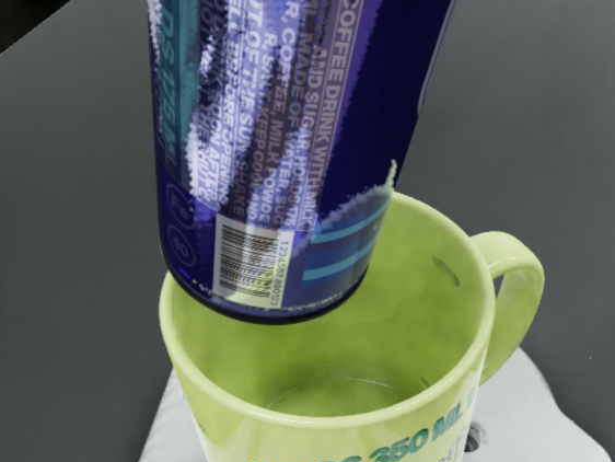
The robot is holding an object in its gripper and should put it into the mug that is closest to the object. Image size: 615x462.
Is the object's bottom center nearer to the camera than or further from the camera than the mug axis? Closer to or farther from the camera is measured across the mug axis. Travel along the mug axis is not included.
Further
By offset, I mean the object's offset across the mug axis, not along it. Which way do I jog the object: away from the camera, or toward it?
toward
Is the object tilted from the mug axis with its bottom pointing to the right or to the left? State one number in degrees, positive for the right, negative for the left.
-10
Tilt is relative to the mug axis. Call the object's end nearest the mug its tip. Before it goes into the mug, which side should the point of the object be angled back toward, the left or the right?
It should be angled back toward the right.
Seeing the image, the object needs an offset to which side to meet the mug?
The right
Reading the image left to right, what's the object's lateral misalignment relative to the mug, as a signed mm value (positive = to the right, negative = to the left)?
-14.7 mm
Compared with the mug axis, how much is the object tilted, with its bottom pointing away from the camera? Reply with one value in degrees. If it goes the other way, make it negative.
+8
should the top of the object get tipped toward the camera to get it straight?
no
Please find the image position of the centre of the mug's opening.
(331, 285)
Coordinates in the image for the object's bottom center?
(268, 240)
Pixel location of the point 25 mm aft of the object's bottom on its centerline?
(278, 169)
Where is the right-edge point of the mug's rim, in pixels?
(481, 272)
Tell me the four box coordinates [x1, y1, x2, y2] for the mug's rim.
[170, 188, 485, 415]
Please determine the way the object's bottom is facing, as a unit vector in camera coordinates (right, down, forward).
[-0.26, 0.55, 0.79]
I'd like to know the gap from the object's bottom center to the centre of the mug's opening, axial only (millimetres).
9.6
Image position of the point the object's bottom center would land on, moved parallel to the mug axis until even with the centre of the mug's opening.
(272, 267)
